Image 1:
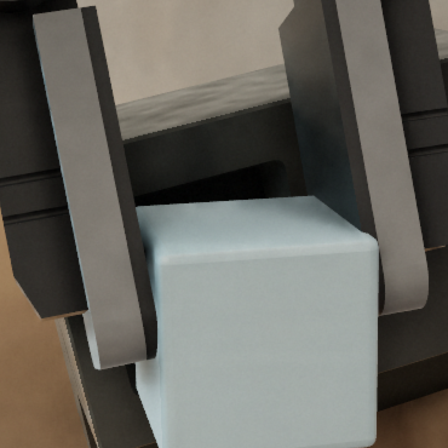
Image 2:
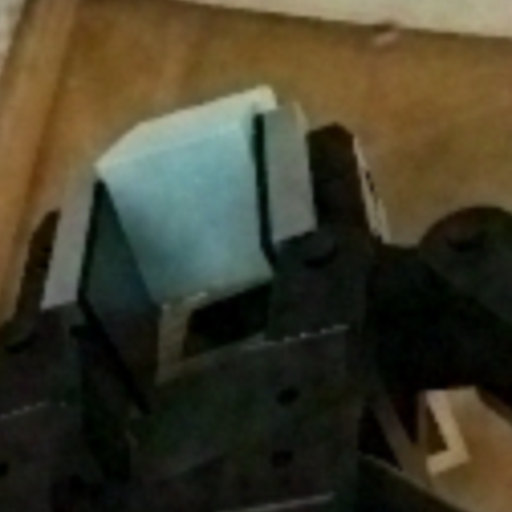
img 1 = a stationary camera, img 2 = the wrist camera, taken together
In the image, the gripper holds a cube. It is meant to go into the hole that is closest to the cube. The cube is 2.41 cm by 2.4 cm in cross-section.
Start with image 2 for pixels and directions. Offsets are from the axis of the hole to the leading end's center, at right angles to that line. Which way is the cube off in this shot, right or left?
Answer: It's off to the left.
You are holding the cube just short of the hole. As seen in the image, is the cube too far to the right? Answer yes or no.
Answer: No
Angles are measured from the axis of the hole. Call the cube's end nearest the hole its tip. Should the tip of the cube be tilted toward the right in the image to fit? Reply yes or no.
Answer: yes
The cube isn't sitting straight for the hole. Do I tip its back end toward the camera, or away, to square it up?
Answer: Away
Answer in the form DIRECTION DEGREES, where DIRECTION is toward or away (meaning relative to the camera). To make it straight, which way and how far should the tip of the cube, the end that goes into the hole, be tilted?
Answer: toward 1.8
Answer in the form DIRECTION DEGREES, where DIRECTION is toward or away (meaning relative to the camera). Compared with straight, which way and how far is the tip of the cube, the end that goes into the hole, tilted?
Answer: away 1.8
